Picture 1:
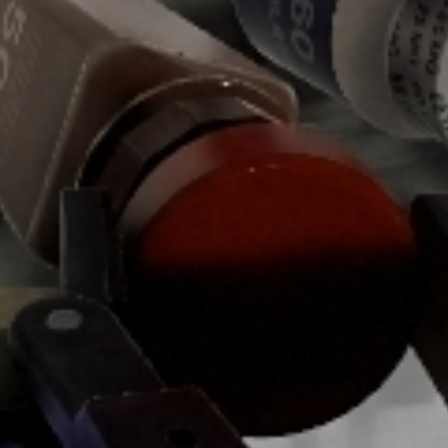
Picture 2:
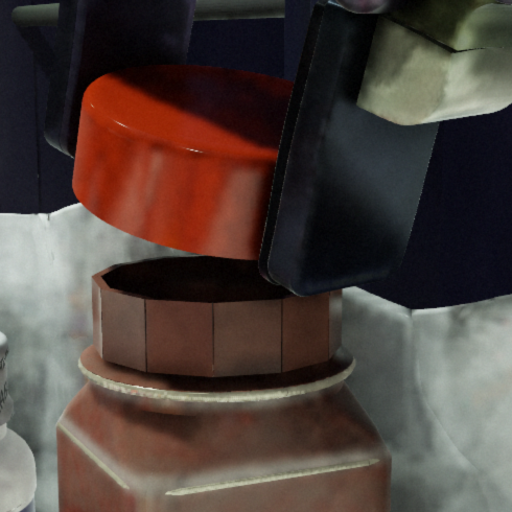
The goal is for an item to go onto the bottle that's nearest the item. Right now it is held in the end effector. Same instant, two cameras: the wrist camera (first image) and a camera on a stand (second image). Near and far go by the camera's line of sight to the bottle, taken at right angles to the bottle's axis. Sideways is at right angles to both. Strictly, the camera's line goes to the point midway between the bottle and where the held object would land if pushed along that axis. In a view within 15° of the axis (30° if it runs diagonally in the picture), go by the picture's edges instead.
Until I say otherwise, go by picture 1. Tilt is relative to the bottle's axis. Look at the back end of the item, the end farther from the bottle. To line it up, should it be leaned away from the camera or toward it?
Away
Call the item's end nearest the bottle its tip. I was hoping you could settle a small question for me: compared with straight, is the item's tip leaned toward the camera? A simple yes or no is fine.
No
